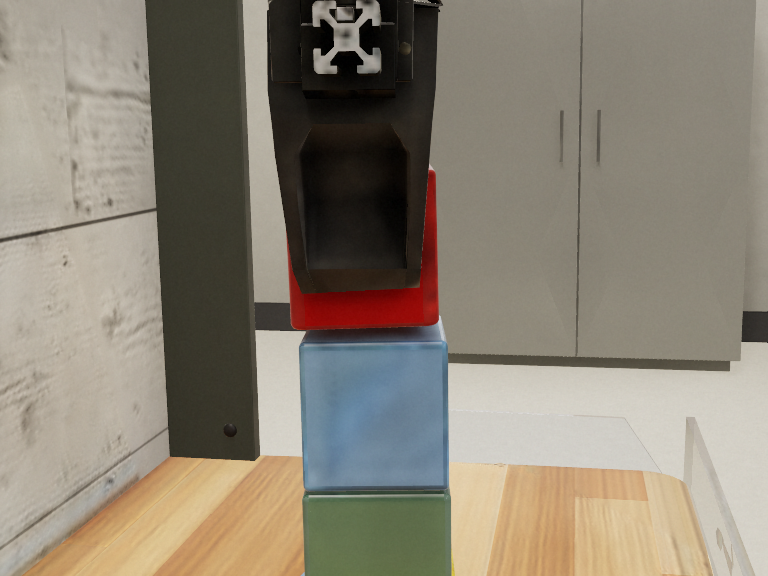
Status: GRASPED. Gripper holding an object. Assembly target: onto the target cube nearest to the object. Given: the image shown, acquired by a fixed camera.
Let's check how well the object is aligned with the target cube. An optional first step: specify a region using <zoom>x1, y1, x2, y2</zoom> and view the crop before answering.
<zoom>280, 200, 550, 470</zoom>
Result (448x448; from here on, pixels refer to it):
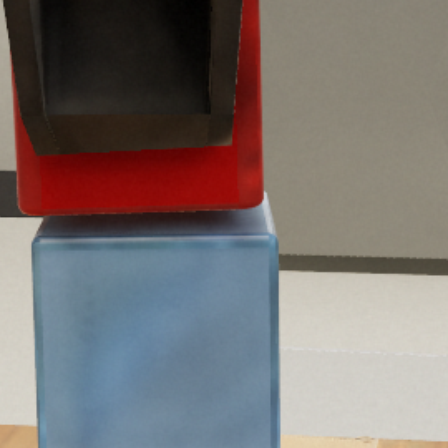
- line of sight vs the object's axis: 78 degrees
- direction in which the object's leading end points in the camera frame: [0.03, 0.98, 0.19]
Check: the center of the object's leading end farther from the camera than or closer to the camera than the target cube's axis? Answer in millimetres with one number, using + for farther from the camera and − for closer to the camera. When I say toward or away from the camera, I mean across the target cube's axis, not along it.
+1.9
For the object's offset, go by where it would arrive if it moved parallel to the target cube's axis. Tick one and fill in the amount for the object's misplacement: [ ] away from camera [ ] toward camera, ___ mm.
Away from camera, 1.9 mm
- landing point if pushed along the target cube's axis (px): (144, 208)
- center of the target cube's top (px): (157, 211)
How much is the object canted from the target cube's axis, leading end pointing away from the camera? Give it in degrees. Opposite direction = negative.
+1
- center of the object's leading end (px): (143, 187)
